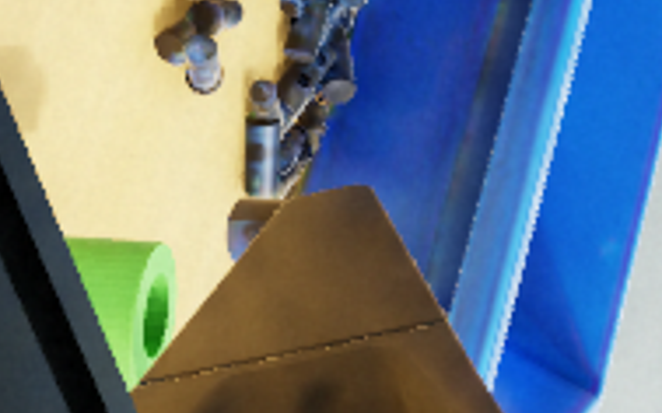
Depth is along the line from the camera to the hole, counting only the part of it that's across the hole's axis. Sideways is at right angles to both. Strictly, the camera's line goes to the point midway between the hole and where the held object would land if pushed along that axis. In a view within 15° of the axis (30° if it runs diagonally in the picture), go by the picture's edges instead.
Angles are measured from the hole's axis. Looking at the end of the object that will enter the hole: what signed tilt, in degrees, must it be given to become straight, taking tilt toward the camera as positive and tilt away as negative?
14°
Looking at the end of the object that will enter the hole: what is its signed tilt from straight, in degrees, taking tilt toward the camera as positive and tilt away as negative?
-14°
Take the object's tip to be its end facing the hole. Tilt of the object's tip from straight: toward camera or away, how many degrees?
Away, 14°
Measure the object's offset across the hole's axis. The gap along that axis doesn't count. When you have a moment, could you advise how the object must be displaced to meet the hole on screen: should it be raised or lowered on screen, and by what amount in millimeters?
Lowered, 11.1 mm
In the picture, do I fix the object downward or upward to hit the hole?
Fix it downward in the picture.
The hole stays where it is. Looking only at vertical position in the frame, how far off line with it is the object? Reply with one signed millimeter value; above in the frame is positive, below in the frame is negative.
+11.1 mm
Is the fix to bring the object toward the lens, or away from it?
Away from the lens, 12.9 mm.
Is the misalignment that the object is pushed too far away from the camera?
No
